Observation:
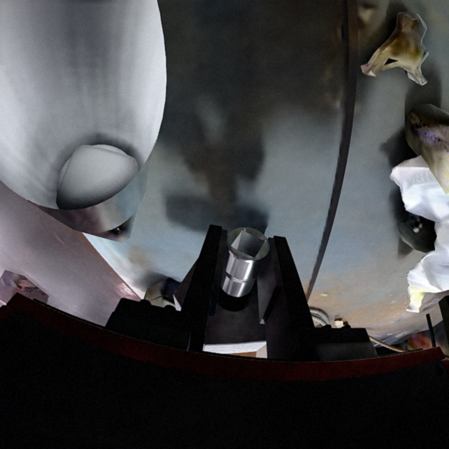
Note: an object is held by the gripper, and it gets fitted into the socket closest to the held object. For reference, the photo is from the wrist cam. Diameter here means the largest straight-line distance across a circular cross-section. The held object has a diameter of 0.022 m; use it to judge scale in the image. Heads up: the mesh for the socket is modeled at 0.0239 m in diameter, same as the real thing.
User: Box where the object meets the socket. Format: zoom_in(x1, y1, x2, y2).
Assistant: zoom_in(160, 220, 280, 340)
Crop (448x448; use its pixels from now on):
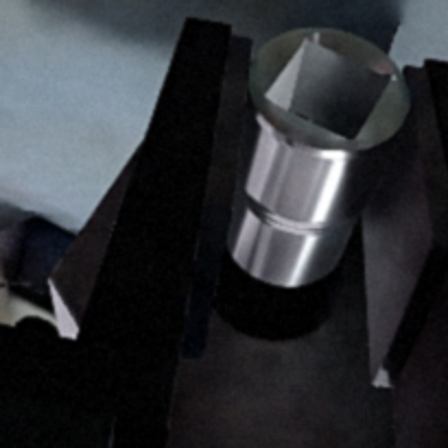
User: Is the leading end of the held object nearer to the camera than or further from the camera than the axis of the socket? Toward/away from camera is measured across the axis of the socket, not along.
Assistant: Further
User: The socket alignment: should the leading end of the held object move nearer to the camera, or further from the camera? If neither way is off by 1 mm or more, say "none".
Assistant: Nearer
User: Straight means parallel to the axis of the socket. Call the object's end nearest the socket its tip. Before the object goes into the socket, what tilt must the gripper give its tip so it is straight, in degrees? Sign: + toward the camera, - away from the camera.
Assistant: -4°
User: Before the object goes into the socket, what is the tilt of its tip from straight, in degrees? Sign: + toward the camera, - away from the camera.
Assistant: +4°
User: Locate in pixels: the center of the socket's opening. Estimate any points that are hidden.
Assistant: (273,275)
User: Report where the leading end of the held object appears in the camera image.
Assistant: (284,235)
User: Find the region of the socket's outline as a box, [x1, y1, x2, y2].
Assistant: [202, 213, 342, 340]
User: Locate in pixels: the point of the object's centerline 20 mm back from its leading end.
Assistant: (306,164)
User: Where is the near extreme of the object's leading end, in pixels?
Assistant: (266,284)
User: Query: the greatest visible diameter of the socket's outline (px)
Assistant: 141
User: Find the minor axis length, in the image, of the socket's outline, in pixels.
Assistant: 125
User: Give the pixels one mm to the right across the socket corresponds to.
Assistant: 5.9
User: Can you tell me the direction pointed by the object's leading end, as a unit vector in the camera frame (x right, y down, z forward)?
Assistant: [-0.12, 0.71, 0.69]
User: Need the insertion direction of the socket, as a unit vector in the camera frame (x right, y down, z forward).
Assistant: [-0.11, 0.66, 0.75]
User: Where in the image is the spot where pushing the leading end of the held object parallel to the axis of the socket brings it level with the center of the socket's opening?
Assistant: (276,257)
